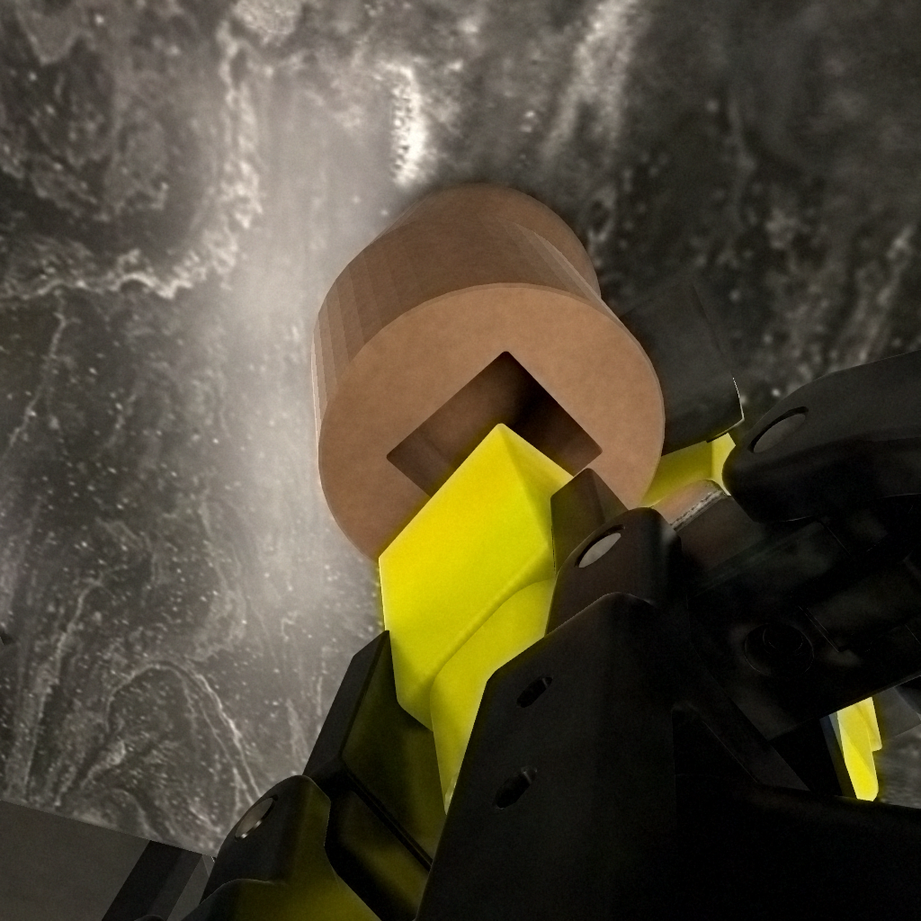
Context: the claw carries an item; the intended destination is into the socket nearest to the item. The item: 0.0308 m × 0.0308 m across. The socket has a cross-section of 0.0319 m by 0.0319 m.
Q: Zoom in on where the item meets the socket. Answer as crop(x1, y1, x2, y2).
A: crop(200, 170, 740, 710)
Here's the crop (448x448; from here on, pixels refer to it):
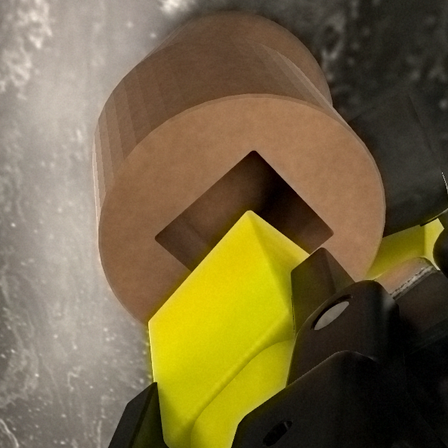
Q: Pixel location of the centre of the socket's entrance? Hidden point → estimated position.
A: x=246, y=235
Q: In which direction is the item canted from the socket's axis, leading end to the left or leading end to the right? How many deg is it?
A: 1 degree right
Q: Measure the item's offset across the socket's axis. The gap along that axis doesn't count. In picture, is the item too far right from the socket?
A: No
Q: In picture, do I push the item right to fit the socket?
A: Yes
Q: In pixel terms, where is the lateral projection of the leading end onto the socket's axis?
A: x=280, y=320
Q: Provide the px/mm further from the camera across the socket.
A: 3.5
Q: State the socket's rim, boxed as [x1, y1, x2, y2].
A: [152, 148, 335, 313]
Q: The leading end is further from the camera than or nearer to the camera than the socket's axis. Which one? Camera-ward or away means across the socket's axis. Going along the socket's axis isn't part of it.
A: nearer
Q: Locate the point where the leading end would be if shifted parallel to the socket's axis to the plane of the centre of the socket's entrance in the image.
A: x=224, y=224
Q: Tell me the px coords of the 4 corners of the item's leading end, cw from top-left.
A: x=248, y=207, x=361, y=293, x=261, y=397, x=146, y=322
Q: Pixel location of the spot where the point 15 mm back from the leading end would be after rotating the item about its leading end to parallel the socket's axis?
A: x=272, y=354
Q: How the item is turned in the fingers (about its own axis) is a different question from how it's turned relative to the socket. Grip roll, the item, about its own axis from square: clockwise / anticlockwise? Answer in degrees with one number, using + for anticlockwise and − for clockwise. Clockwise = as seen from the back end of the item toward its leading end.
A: 9
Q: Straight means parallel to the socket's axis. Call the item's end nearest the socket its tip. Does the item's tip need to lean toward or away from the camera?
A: It needs to lean toward the camera.
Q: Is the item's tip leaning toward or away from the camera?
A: It's leaning away from the camera.
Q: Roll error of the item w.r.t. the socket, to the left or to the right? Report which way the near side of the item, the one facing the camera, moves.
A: left
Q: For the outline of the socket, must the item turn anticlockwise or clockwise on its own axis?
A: clockwise
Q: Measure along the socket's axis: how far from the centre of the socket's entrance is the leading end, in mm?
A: 35.5 mm
